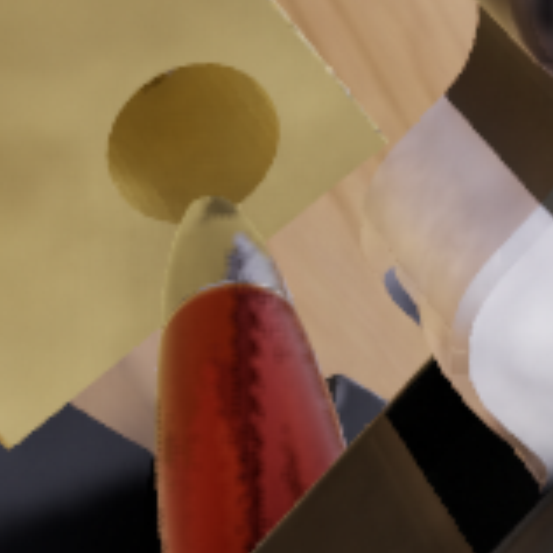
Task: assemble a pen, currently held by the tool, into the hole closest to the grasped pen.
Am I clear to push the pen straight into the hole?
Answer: No. Tilt the pen's tail end 11 degrees right and 8 degrees up in the image, pivoting on its leading end. Move the pen 1 mm right and 2 mm up in the image. Then slide it straight in.
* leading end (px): (210, 213)
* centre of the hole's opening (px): (194, 143)
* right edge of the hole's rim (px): (279, 126)
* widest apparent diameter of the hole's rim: 180 px
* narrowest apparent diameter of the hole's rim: 151 px
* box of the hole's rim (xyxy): [107, 63, 279, 223]
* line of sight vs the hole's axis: 29 degrees
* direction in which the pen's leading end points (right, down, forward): [-0.26, -0.53, 0.81]
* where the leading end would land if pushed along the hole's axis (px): (178, 164)
